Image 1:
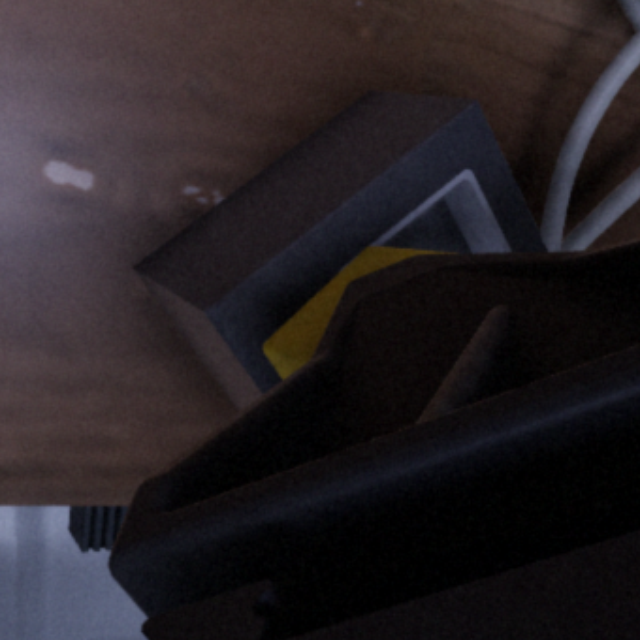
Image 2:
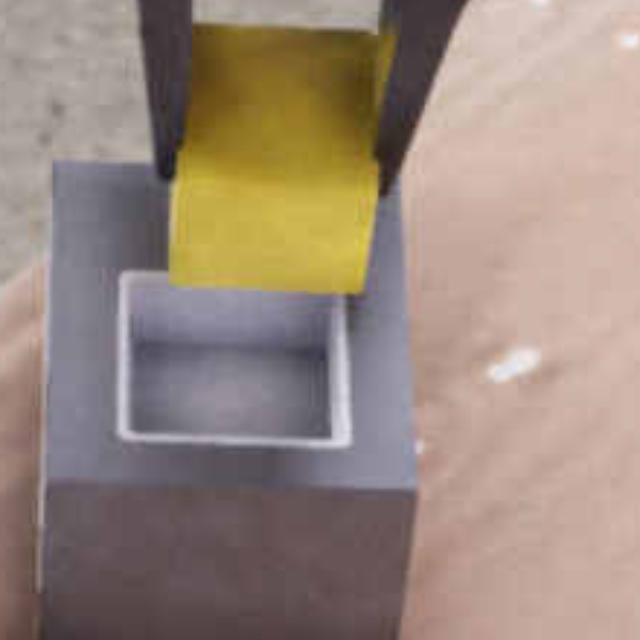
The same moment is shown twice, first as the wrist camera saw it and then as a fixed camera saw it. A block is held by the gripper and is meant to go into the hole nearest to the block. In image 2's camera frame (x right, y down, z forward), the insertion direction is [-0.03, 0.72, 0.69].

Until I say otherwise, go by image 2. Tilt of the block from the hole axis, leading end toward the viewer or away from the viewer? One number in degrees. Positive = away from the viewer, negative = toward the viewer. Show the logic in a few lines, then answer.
If it were straight, the block would be seen about 45° from end-on
It's seen about 34° from end-on
Its back end leans 45 - 34 = 11° toward the viewer, so its leading end points away from the viewer
Answer: 11
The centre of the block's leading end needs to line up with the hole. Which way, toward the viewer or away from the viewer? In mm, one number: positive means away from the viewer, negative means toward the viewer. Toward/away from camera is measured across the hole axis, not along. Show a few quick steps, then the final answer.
Image 2: leading end at [266, 212], hole at [233, 357]
Image 1: leading end at [352, 354], hole at [442, 288]
Let g be the gap along the axis, d the offset away from image 2's camera, and s the offset to the right in image 2
s ≈ 2.5 mm
In image 2 it looks 19.1 mm out along the axis: 0.68 g + 0.74 d = 19.1
In image 1 it looks -9.7 mm out along the axis: 0.57 g - 0.53 d - 0.63 s = -9.7
Solving: g = 5.3 mm, d = 21.0 mm
Answer: -21.0
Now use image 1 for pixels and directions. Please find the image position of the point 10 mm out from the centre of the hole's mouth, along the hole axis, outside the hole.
[476, 300]
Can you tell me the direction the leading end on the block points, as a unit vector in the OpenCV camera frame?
[-0.64, -0.15, 0.75]
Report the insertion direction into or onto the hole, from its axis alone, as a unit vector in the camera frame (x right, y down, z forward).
[-0.52, -0.27, 0.81]
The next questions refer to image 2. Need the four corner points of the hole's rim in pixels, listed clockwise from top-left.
[128, 277], [335, 284], [341, 440], [127, 433]
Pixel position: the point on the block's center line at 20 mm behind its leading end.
[276, 124]
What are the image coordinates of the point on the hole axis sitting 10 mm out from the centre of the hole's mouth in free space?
[237, 303]
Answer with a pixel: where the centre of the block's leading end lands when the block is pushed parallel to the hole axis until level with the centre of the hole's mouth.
[263, 240]
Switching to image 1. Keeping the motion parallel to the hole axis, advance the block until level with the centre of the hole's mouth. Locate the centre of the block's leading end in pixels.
[337, 346]
